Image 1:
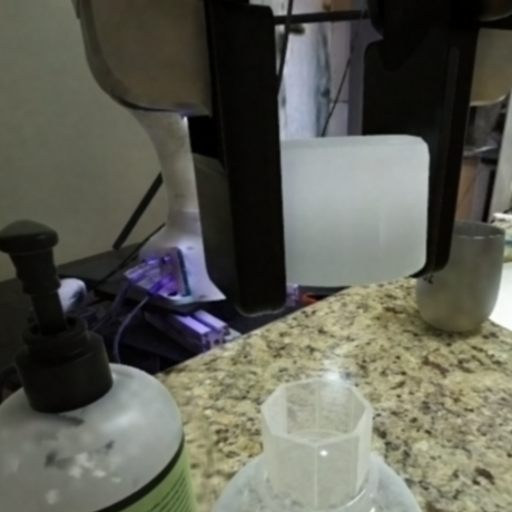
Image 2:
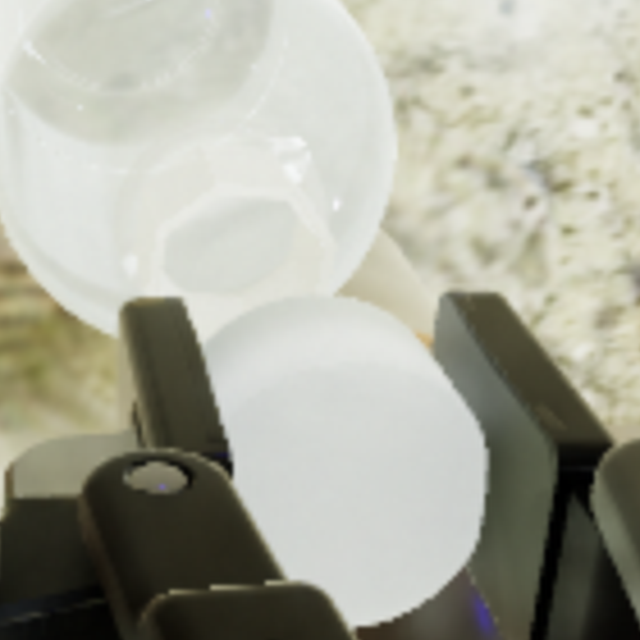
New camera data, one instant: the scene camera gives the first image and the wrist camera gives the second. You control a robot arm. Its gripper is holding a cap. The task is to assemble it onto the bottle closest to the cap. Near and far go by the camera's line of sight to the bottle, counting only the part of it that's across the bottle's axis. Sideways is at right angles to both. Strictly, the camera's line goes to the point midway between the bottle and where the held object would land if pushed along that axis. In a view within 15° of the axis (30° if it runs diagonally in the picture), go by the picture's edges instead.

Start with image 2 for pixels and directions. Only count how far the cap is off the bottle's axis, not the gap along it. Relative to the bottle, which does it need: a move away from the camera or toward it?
toward

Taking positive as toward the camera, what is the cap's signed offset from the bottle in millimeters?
-4 mm

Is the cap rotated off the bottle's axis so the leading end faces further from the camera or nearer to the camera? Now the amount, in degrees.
Further, 4°

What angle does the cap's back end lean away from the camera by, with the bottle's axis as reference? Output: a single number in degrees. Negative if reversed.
-4
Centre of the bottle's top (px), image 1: [317, 407]
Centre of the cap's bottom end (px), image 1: [337, 262]
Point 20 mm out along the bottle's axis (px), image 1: [317, 321]
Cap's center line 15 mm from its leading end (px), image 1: [335, 168]
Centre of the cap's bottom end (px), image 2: [306, 425]
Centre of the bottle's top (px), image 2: [241, 272]
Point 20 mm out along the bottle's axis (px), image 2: [270, 339]
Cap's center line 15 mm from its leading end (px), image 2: [336, 486]
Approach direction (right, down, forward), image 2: [-0.01, -0.41, 0.91]
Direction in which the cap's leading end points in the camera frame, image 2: [0.00, -0.34, 0.94]
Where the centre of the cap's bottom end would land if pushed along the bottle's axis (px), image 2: [254, 303]
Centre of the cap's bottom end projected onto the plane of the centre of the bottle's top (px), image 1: [333, 416]
